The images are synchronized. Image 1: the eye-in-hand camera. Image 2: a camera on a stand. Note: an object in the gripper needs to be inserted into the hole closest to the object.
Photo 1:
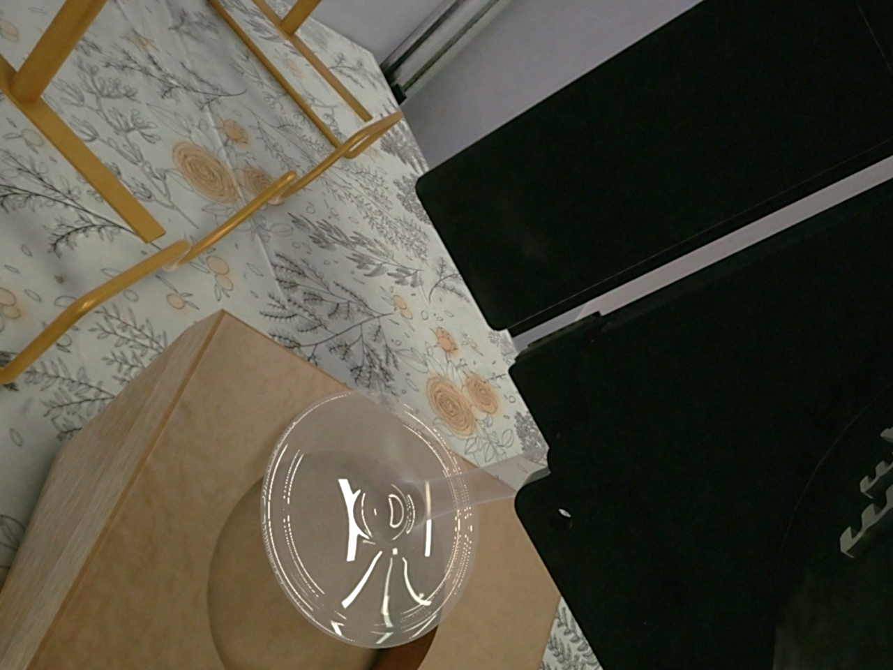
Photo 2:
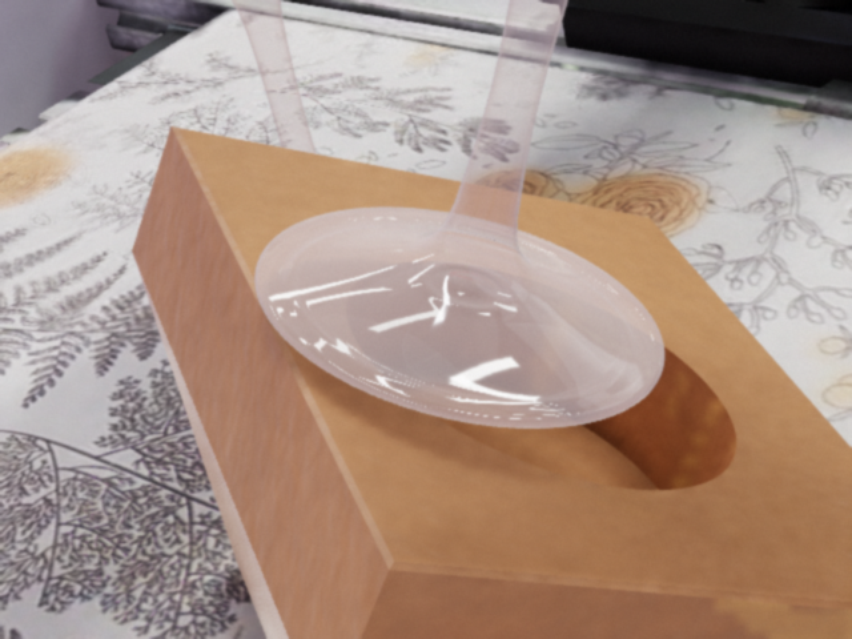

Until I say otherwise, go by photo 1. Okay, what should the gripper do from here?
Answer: Swing the object's rear end 7.4° toward the bottom of the picture and 2.9° toward the viewer, pivoting on its leading end. Move the object 18.9 mm toward the bottom of the picture and 6.7 mm toward the viewer. Then slide it straight in.

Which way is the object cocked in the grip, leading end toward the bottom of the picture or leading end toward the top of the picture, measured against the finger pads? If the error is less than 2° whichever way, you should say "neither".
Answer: neither
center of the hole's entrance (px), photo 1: x=335, y=583
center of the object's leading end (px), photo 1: x=375, y=513
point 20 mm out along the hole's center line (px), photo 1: x=371, y=587
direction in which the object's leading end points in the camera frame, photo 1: [-0.60, 0.29, 0.74]
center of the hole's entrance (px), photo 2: x=543, y=367
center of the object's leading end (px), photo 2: x=459, y=315
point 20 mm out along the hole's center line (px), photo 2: x=585, y=268
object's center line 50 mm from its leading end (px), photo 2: x=530, y=38
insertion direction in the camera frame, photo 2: [-0.33, 0.85, 0.41]
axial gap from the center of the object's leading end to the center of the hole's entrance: 8.0 mm
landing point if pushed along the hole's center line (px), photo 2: x=443, y=355
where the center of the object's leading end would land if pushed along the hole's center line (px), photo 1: x=360, y=514

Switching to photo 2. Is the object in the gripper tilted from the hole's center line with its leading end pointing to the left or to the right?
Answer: right

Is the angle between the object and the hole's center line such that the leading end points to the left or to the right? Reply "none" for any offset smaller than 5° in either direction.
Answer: right
